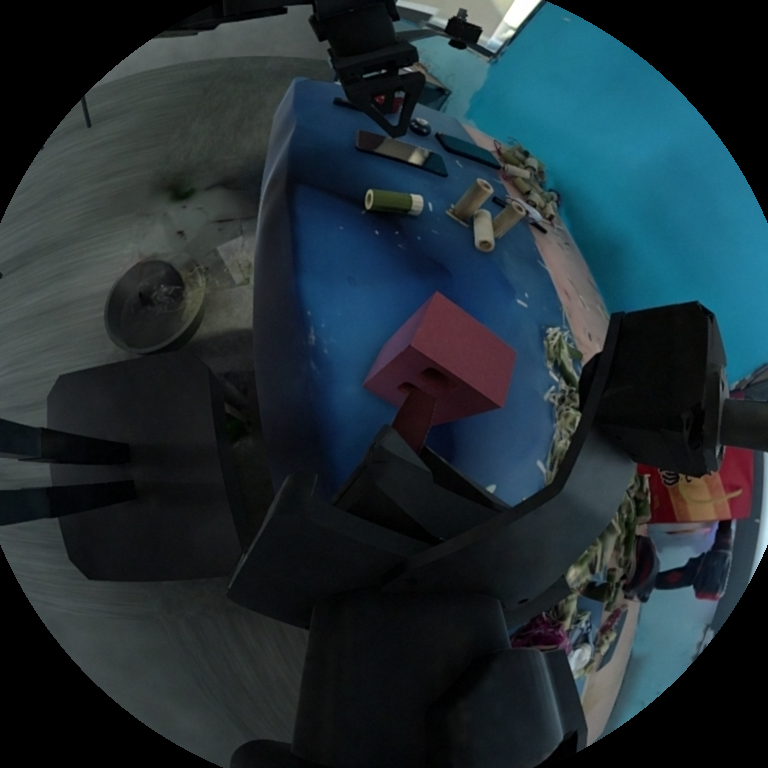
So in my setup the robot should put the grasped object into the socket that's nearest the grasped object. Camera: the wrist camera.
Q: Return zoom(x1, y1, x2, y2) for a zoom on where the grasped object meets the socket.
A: zoom(350, 340, 490, 480)
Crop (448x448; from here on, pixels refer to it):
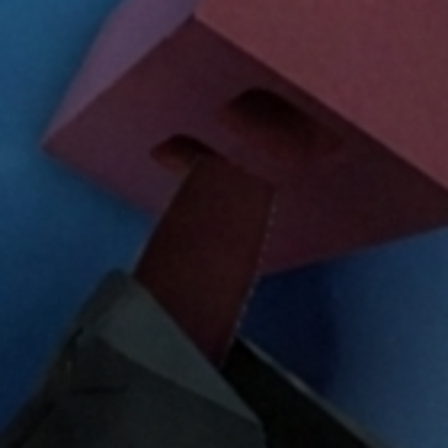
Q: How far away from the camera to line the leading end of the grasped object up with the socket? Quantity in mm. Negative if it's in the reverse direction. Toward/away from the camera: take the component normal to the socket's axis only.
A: +1.6
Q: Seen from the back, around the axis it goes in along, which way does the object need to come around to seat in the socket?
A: Clockwise
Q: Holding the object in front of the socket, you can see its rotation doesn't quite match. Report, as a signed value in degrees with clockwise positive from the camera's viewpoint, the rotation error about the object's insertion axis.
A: -14 degrees
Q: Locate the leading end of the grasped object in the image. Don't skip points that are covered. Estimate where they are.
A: (230, 182)
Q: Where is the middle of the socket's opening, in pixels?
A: (277, 129)
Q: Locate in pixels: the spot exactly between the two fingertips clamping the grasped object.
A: (154, 326)
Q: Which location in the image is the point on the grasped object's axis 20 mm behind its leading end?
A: (189, 279)
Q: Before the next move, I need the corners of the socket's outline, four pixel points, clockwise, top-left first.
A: (206, 114), (259, 81), (353, 144), (293, 170)
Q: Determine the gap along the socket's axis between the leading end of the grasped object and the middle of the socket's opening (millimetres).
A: 14.8 mm
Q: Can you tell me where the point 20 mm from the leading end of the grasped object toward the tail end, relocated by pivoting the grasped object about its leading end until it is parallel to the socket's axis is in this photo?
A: (188, 279)
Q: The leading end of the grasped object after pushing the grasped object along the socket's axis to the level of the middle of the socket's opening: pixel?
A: (258, 116)
